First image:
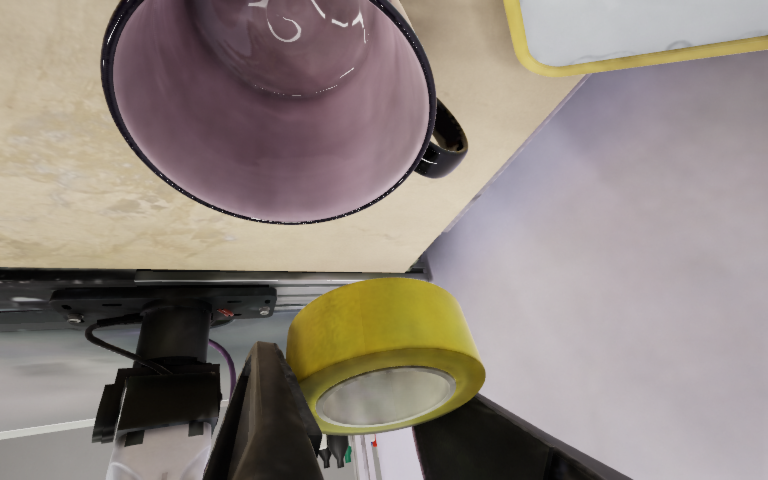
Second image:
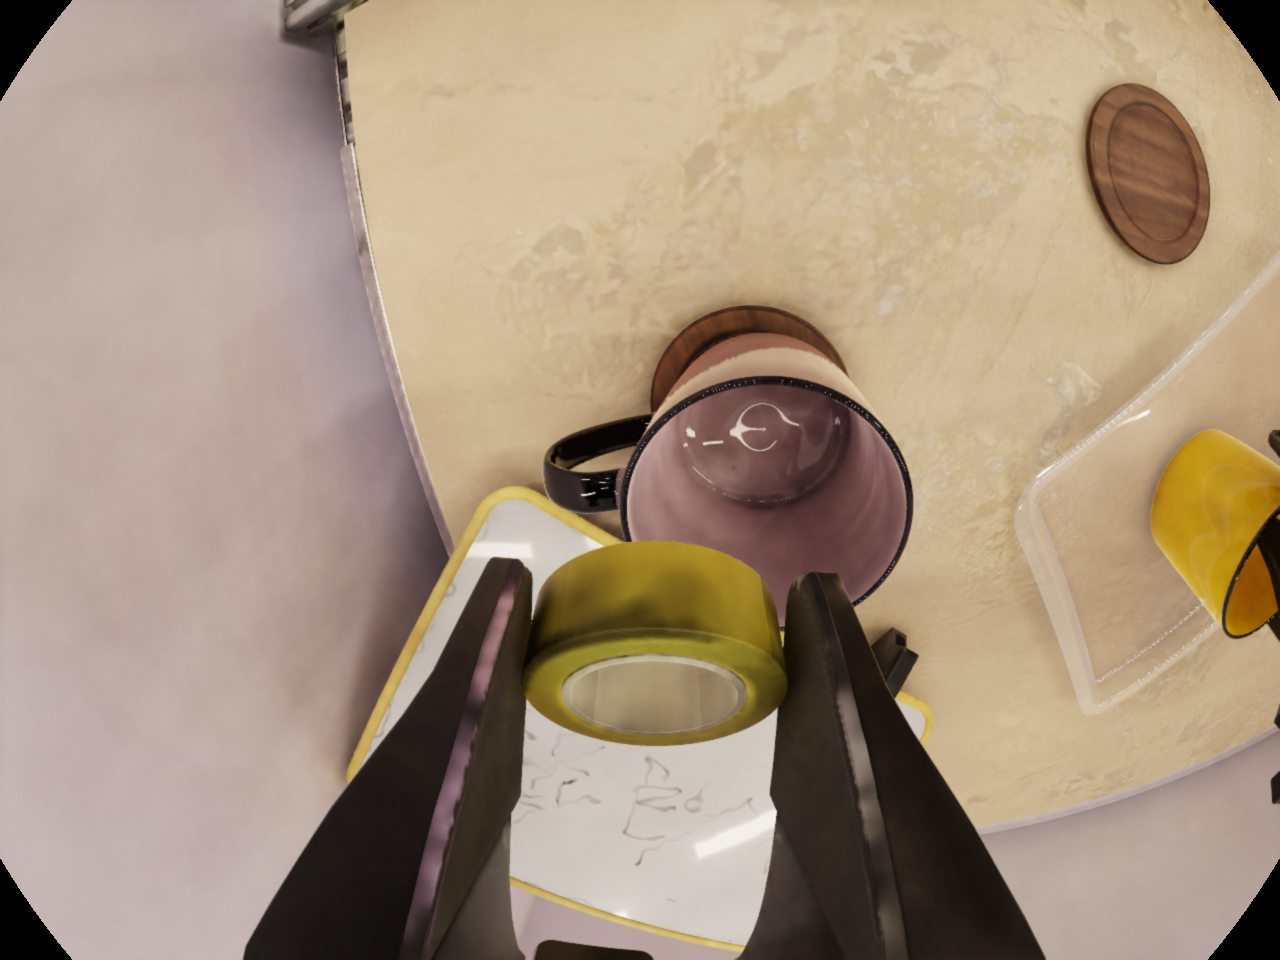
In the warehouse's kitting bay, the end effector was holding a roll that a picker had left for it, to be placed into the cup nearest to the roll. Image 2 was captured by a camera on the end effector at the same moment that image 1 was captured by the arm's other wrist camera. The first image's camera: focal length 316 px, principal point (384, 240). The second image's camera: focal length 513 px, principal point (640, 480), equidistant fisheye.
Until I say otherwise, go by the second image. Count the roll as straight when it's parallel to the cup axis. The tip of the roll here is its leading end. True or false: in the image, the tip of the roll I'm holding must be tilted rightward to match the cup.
True
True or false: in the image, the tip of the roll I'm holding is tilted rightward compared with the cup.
False
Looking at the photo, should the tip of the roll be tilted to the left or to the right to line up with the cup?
To the right.
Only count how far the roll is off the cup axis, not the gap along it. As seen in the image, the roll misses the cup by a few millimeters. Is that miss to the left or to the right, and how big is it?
To the left, 24 mm
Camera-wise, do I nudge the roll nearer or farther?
farther
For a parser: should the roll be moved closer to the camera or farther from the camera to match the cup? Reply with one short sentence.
It should be moved farther from the camera.
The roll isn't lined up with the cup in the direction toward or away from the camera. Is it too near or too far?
Too near
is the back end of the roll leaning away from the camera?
yes
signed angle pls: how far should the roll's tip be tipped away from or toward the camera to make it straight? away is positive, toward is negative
+12°
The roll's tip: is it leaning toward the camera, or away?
toward
